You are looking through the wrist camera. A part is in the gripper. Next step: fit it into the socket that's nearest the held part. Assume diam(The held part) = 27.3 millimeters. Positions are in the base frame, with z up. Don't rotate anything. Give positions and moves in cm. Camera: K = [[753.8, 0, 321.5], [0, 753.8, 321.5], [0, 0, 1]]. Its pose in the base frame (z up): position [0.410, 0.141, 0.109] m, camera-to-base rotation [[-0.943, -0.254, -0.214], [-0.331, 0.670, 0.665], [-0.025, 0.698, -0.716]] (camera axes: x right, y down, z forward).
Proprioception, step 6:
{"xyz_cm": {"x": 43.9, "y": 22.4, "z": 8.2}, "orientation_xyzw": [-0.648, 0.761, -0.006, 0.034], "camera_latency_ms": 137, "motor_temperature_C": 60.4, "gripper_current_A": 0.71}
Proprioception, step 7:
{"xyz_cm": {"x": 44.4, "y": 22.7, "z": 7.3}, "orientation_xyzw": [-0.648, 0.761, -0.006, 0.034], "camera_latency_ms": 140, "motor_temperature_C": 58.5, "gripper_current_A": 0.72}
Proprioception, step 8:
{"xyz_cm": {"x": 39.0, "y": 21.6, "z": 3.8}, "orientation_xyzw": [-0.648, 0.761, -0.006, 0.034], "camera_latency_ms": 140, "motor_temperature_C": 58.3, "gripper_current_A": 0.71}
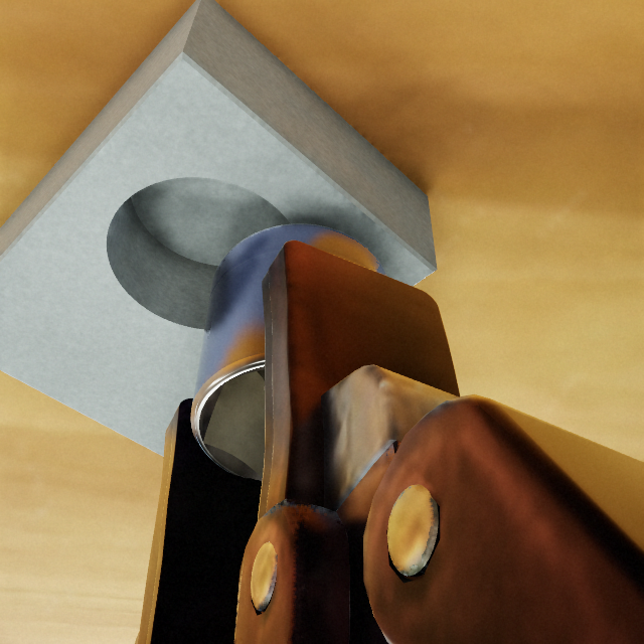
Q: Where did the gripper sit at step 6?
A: {"x": 43.9, "y": 22.4, "z": 8.2}
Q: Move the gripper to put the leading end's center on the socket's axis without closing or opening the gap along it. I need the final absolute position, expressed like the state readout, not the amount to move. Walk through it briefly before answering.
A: Now at {"x": 39.0, "y": 21.6, "z": 3.8}
Move by {"x": 1.5, "y": 0.2, "z": 0.0}
x: 39.0 + 1.5 = 40.5
y: 21.6 + 0.2 = 21.8
z: 3.8 + 0.0 = 3.8
Answer: {"x": 40.5, "y": 21.8, "z": 3.8}
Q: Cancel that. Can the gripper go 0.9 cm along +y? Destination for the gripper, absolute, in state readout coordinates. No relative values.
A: {"x": 39.0, "y": 22.5, "z": 3.8}
